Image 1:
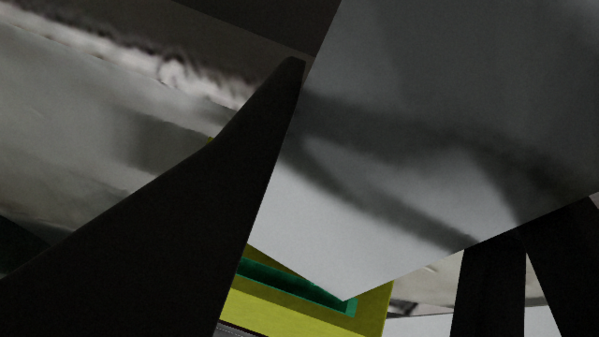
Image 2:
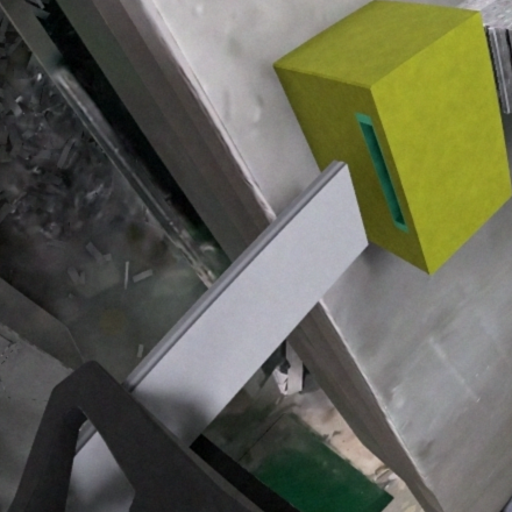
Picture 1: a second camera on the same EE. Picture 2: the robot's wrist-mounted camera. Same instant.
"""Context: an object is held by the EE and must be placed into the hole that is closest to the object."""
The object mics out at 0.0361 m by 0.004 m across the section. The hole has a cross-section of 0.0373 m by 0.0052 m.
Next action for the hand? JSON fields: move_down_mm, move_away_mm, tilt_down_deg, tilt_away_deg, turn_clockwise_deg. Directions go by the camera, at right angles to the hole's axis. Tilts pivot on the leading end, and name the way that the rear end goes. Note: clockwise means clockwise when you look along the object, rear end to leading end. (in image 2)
{"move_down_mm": -0.5, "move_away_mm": -4.3, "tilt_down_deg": -6, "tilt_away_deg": 3, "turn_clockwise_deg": -12}
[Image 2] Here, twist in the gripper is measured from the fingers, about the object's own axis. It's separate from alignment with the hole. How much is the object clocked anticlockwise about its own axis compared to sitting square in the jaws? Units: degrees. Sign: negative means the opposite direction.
-14
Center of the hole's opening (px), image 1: [290, 284]
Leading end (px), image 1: [292, 262]
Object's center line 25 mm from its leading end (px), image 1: [310, 246]
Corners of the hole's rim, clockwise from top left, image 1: [235, 255], [349, 297], [345, 313], [229, 271]
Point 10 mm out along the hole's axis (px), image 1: [299, 276]
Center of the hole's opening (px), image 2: [384, 176]
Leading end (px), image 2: [353, 204]
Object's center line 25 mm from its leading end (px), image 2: [295, 266]
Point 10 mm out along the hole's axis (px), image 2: [359, 197]
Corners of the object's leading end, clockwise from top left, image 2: [335, 158], [346, 163], [368, 244], [358, 239]
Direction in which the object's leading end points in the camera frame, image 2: [0.64, -0.72, 0.26]
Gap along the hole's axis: 0.0112 m
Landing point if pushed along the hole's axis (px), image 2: [380, 182]
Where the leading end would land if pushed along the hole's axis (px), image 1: [283, 271]
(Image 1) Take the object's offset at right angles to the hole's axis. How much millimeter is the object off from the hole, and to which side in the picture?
2.2 mm to the left
